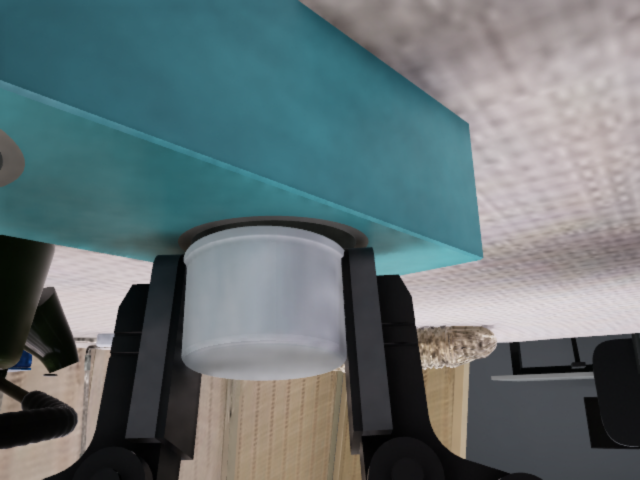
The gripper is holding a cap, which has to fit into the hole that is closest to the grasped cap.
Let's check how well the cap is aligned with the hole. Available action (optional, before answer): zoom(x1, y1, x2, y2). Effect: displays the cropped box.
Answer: zoom(80, 120, 440, 480)
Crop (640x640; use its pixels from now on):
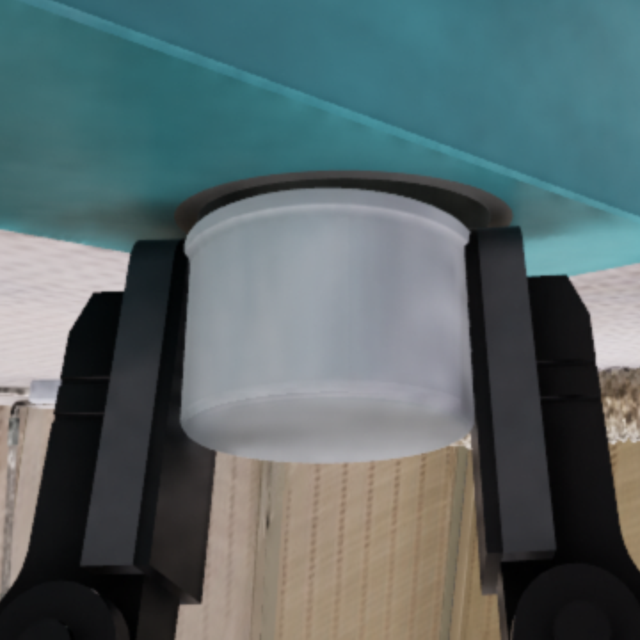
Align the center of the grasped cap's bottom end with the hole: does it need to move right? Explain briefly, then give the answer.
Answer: Leading end at (332, 252), hole at (345, 223)
Gap along the axis ≈ 3.7 mm
Pushed straight in, it lands at (332, 222)
Its miss has a component of 13.6 px left
Scale that way ≈ 8.37 px/mm
Offset = 13.6 / 8.37 = 1.6 mm
Answer: yes
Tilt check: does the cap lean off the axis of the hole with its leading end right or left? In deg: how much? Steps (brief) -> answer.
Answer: Leading end at (332, 252)
20 mm back along its center line: (330, 420)
If it were straight, that would be at (331, 424)
The difference has a component of 1.1 px left
At about 9.03 px/mm, that's 1.1 / 9.03 = 0.1 mm
Its rear end leans asin(0.1 / 20) = 0° that way
Answer: 0 deg
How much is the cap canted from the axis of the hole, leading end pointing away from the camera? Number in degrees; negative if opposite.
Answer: +10
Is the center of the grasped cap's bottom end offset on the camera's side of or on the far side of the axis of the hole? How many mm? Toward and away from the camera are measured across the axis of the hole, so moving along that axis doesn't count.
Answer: 0.3 mm to the camera's side
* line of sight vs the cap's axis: 66 deg
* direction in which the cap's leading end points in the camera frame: [-0.03, -0.90, 0.44]
